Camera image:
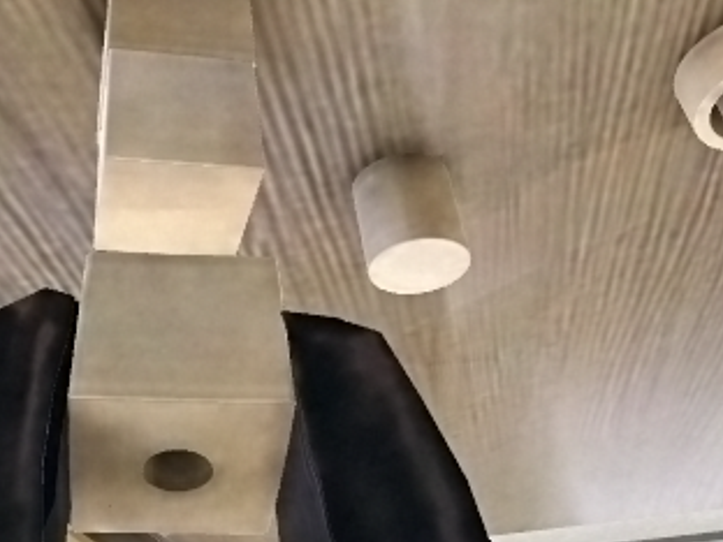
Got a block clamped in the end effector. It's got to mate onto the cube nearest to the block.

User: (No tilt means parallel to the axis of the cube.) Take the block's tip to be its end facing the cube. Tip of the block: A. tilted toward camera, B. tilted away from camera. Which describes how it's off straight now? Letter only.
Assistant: B

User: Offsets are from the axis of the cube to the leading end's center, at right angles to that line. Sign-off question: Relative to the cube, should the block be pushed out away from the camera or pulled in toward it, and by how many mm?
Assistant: Out away from the camera, 9.7 mm

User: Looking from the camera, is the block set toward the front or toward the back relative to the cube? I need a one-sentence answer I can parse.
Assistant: It is set toward the front.

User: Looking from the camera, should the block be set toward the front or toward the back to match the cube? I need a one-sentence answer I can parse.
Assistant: It should be set toward the back.

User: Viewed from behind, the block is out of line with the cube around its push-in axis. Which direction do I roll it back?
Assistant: Clockwise
